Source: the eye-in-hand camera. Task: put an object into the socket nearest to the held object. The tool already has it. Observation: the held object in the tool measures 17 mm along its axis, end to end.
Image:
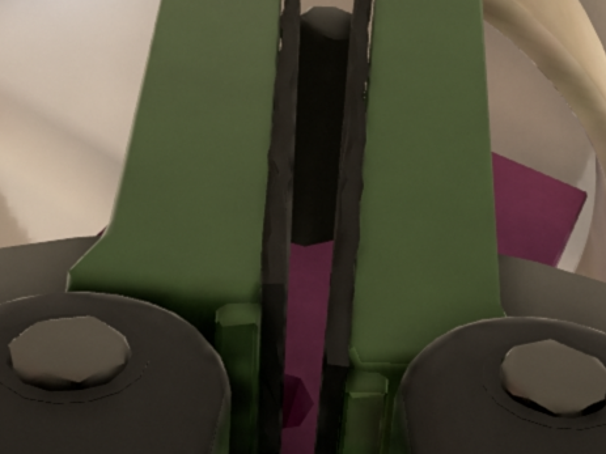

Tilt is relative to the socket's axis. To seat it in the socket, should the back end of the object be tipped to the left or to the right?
right

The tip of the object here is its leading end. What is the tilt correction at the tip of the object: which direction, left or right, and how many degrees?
Left, 6.1°

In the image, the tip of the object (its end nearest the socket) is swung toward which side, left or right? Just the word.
right

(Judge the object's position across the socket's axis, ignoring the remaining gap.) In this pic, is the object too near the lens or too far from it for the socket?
Too far
